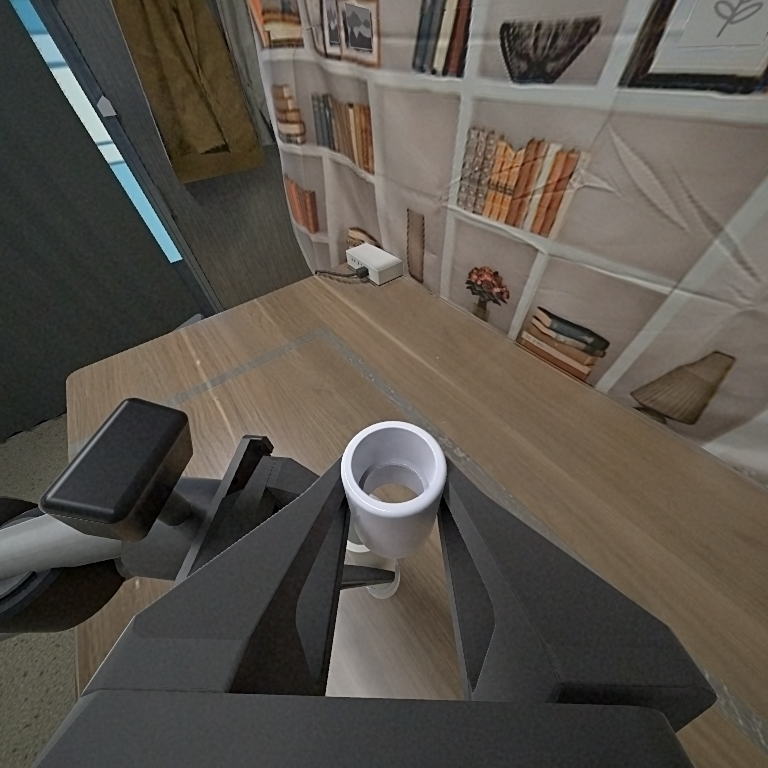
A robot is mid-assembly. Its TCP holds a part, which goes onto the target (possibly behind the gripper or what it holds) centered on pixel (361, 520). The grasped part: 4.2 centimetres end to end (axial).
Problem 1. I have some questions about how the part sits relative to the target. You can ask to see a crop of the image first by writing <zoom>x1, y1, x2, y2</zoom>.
<zoom>240, 400, 480, 640</zoom>
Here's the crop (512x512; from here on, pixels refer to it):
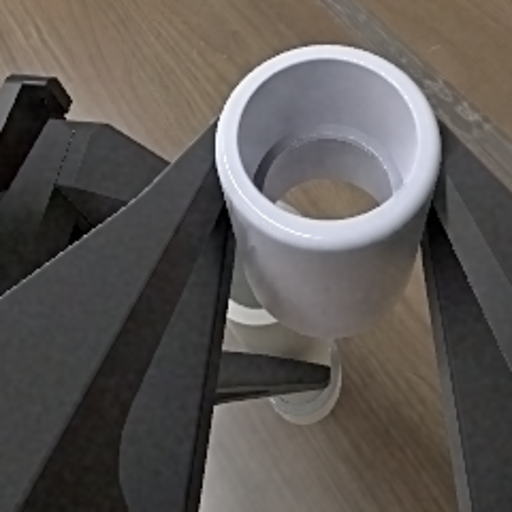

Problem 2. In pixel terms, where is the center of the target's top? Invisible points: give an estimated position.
x=260, y=257

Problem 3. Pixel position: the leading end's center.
x=327, y=243

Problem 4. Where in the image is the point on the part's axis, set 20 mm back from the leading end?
x=327, y=197

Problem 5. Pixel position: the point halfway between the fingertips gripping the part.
x=327, y=137

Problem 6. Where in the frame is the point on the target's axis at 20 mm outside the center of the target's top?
x=248, y=228

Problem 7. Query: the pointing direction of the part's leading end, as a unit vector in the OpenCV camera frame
[0.03, 0.71, 0.71]

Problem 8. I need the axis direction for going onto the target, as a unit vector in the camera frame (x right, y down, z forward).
[0.05, 0.65, 0.76]

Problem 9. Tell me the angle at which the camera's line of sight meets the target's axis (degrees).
16.6°

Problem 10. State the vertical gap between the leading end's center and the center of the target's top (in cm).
1.66 cm

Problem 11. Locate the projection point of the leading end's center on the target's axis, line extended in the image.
x=250, y=233

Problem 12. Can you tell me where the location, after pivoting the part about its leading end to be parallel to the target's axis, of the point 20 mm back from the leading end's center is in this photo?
x=324, y=207

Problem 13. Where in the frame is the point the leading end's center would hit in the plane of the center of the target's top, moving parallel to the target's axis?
x=329, y=267

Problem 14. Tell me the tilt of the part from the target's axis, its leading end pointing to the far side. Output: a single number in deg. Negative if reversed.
-4.2

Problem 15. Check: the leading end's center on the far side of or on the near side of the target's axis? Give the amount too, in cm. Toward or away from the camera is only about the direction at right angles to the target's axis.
near side, 0.58 cm

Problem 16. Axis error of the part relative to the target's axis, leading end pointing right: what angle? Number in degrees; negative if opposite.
-2.6

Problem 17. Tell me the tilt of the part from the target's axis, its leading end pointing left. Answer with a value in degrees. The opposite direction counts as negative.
+2.6
